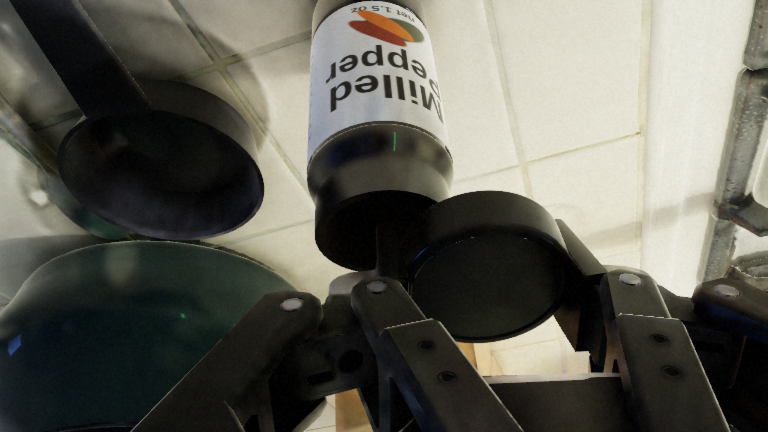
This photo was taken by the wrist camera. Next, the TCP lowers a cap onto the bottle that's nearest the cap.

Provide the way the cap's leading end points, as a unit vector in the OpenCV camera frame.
[-0.03, -0.64, 0.77]
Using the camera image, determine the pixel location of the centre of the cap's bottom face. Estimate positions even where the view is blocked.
(478, 253)
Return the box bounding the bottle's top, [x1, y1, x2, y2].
[314, 190, 454, 273]
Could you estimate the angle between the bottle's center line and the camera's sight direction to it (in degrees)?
53.9°
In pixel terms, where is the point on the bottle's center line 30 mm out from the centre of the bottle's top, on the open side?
(392, 332)
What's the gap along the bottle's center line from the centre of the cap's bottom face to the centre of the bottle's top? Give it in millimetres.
8 mm
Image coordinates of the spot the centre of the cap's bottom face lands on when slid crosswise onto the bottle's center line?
(386, 259)
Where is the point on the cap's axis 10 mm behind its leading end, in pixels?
(484, 280)
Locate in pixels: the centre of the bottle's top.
(384, 235)
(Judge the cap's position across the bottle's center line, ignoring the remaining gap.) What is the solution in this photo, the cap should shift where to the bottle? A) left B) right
A
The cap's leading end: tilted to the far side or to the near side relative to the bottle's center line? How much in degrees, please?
Far side, 12.1°
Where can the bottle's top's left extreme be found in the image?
(315, 244)
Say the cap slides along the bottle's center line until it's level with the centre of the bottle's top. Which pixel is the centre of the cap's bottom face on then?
(473, 230)
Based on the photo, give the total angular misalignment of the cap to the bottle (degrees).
12.1°
